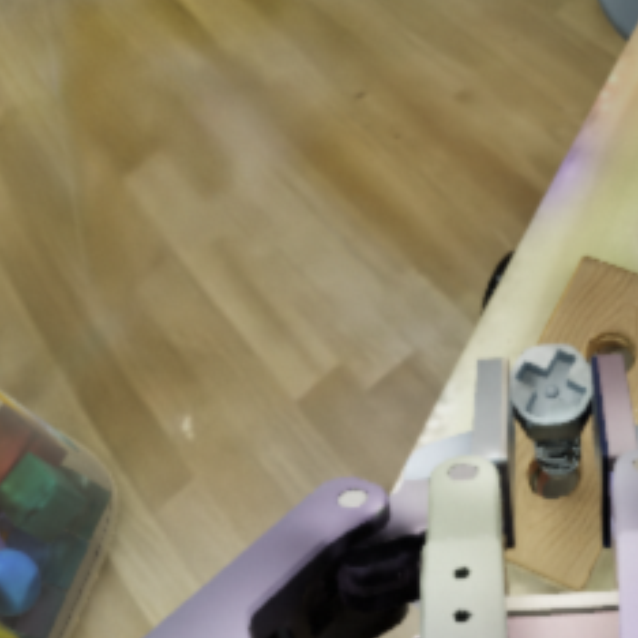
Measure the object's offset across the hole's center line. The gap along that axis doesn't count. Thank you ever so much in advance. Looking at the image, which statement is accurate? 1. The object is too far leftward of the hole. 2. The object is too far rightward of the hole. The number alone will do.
2
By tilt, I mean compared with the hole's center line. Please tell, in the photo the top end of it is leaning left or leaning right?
right
